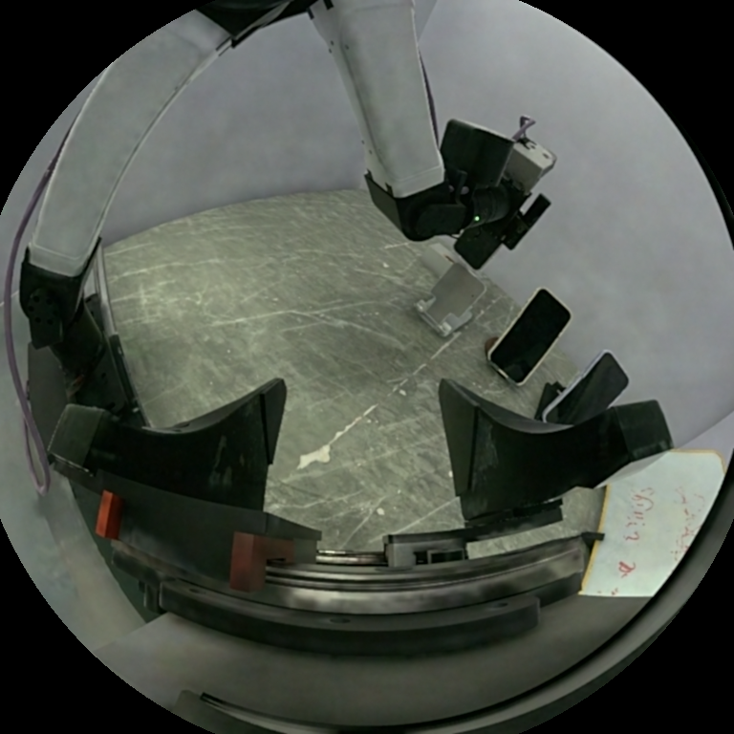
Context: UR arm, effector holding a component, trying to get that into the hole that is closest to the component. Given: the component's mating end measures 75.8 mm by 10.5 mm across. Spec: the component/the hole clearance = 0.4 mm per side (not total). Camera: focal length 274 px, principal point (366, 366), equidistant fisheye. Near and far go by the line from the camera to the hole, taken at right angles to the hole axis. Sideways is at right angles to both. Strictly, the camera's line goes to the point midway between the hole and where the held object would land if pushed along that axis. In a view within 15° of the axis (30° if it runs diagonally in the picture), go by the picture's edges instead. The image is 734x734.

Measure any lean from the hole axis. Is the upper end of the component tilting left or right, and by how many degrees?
Right, 5.1 degrees

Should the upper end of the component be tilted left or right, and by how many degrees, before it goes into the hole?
Left, 5.1 degrees
